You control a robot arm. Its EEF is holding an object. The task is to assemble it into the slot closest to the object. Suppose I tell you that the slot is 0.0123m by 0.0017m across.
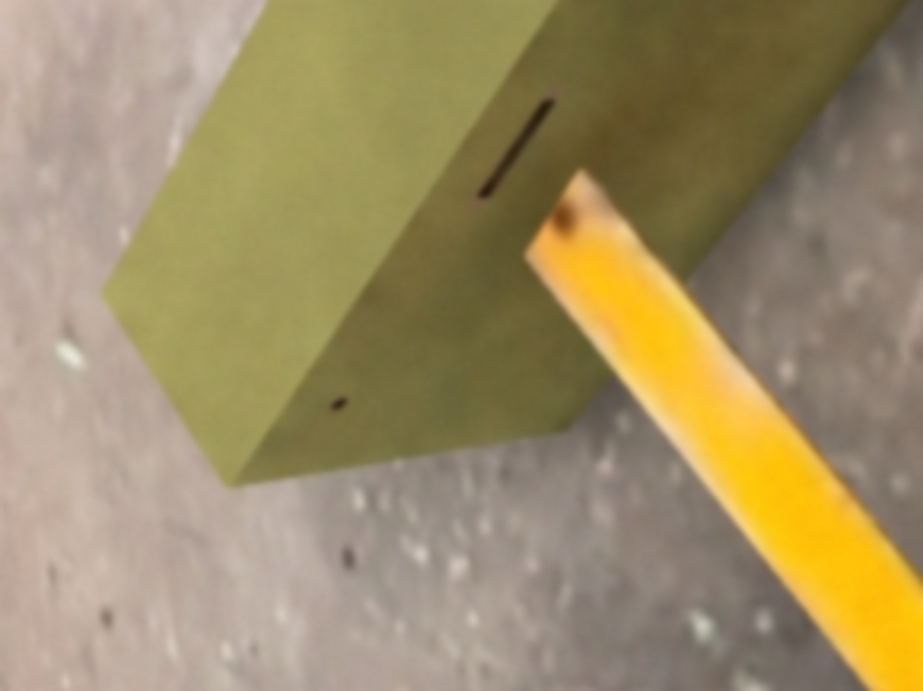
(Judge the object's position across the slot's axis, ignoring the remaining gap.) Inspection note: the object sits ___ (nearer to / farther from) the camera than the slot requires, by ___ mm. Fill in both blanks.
Farther from, 4.6 mm
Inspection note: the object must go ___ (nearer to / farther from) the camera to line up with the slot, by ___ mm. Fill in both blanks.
Nearer to, 4.6 mm
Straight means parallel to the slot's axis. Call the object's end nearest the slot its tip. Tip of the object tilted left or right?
Left
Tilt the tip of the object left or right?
Right
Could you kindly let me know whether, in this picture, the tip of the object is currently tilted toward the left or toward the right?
The tip is tilted toward the left.
